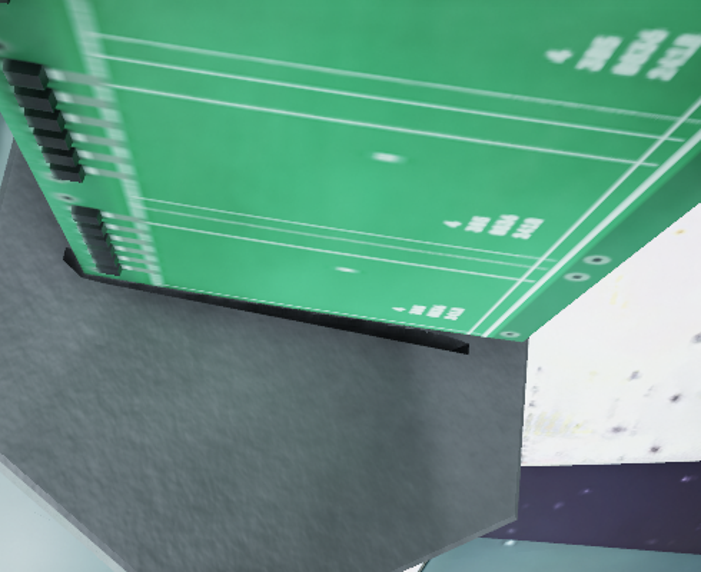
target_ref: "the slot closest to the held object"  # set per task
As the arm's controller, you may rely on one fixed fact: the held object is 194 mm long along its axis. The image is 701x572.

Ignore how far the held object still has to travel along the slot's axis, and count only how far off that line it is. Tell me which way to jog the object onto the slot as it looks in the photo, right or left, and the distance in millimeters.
Left, 1 millimeter
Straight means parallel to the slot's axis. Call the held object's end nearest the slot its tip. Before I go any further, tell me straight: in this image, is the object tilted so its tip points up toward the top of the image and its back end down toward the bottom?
No
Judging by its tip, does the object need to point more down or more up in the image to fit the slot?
up
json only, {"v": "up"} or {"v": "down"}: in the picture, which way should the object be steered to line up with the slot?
{"v": "up"}
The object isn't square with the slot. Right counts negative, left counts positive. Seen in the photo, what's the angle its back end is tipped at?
15°
